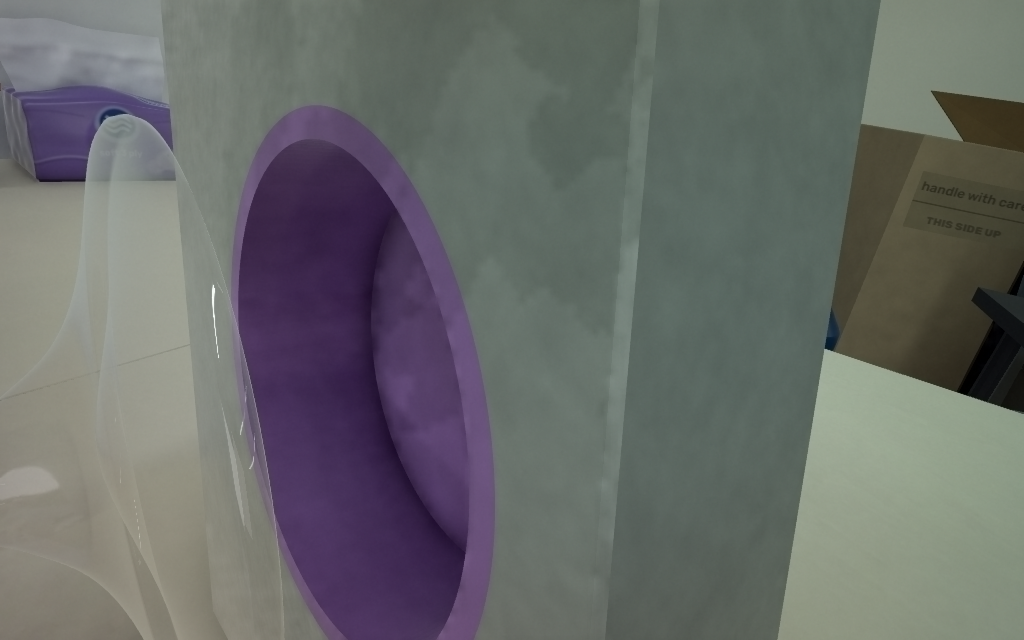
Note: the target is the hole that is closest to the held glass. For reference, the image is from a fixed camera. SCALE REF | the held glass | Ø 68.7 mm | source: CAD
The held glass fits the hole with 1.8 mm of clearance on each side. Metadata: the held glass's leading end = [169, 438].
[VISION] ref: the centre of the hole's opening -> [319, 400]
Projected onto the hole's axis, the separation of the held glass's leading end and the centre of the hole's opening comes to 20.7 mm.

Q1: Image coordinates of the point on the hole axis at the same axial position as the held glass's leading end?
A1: [156, 435]

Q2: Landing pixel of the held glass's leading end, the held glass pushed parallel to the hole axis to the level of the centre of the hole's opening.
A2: [344, 400]

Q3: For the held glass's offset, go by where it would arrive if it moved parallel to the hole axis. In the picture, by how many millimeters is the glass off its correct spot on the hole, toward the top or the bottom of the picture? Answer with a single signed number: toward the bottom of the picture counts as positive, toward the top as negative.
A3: +0.7 mm

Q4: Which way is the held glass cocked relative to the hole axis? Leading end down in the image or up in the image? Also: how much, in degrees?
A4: 0.5° up

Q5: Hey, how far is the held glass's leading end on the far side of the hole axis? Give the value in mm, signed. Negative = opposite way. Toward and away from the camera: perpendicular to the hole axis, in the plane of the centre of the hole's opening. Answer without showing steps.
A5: -8.4

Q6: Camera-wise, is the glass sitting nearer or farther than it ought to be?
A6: nearer

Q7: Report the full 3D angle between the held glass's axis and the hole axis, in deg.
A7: 0.5
